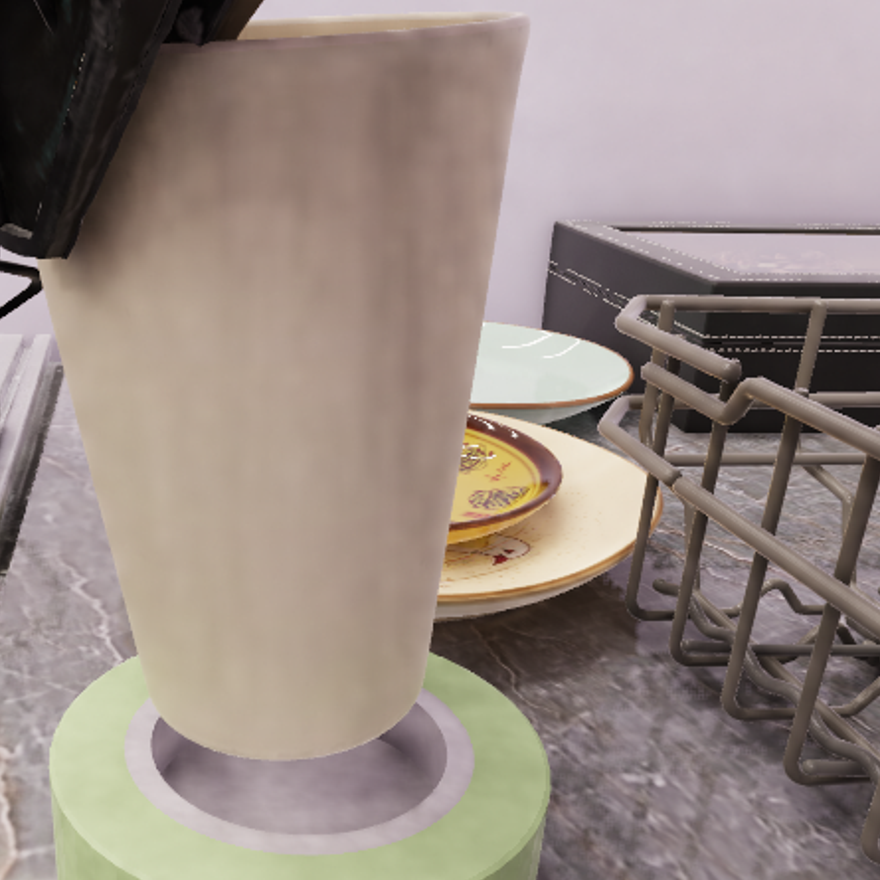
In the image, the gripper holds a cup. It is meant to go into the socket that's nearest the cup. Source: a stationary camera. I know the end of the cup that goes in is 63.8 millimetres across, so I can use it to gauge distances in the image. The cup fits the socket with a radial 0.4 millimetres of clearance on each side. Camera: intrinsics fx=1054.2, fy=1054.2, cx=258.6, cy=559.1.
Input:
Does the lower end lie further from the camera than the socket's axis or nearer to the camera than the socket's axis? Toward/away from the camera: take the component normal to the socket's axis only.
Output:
further

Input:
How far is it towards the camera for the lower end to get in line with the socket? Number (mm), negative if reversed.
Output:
7.6

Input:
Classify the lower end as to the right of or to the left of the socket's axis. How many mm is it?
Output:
left, 3.5 mm

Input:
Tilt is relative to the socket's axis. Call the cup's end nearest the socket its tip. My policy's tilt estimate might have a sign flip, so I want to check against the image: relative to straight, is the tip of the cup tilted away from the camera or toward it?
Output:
The tip is tilted away from the camera.

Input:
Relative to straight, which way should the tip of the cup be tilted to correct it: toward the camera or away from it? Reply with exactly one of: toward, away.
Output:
toward

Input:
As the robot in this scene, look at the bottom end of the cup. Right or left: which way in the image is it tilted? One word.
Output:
right

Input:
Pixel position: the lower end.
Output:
(285, 678)

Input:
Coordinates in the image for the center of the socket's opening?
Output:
(298, 739)

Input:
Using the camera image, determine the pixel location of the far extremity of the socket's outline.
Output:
(300, 665)

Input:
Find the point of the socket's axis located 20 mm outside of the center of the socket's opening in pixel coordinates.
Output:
(302, 659)

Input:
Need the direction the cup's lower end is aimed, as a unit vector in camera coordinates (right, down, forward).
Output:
[0.05, 0.88, 0.48]

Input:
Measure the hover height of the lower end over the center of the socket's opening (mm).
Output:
10.7 mm

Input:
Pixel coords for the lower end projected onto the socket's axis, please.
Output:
(300, 697)

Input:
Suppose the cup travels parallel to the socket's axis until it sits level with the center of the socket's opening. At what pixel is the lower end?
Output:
(283, 719)
